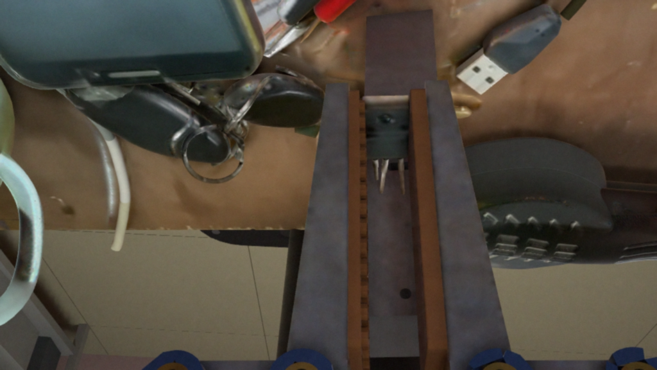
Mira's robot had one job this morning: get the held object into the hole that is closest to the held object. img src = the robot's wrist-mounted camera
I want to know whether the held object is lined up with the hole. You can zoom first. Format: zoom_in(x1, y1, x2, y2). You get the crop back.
zoom_in(310, 80, 510, 280)
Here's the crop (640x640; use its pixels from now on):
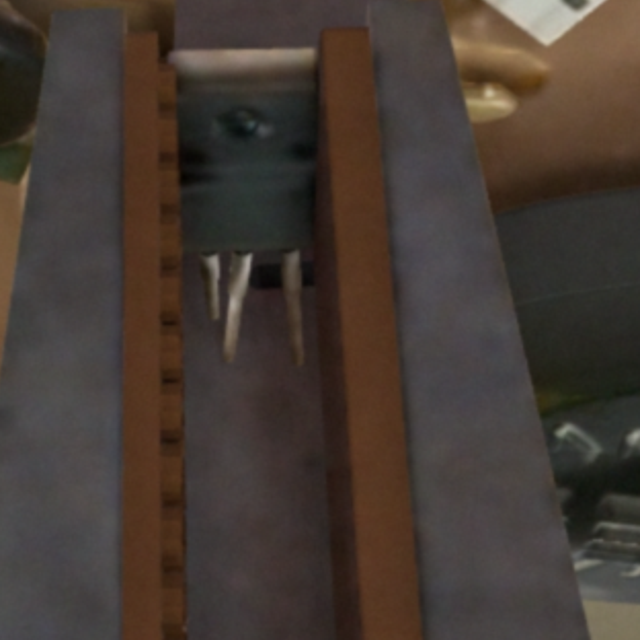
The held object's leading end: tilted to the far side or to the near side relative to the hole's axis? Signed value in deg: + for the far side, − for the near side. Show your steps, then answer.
If it were straight, the held object would be seen about 37° from end-on
It's seen about 35° from end-on
Its tail end leans 37 - 35 = 2° to the near side, so its leading end points to the far side
So: 2
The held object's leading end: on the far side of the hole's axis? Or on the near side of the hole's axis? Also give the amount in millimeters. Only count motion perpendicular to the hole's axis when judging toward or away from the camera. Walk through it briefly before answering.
Leading end at (263, 361), hole at (297, 274)
Gap along the axis ≈ 1.8 mm
Pushed straight in, it lands at (266, 376)
Its miss has a component of 95.4 px to the near side
Scale that way ≈ 10.37 px/mm
Offset = 95.4 / 10.37 = 9.2 mm
So: near side, 9.2 mm
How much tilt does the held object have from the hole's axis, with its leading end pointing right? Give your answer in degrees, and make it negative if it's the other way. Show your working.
Leading end at (263, 361)
30 mm back along its center line: (229, 90)
If it were straight, that would be at (216, 80)
The difference has a component of 12.1 px right
At about 15.93 px/mm, that's 12.1 / 15.93 = 0.8 mm
Its tail end leans asin(0.8 / 30) = 2° that way, so its leading end points left
So: -2
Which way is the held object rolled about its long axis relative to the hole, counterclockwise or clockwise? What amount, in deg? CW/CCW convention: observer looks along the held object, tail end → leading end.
clockwise, 1 deg
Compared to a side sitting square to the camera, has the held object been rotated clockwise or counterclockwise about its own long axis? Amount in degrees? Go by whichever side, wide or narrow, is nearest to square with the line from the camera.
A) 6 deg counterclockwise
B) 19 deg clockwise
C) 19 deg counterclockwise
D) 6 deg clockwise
D
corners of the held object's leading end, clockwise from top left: (224, 357), (303, 355), (303, 366), (224, 368)
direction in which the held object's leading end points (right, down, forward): [0.15, 0.58, 0.80]
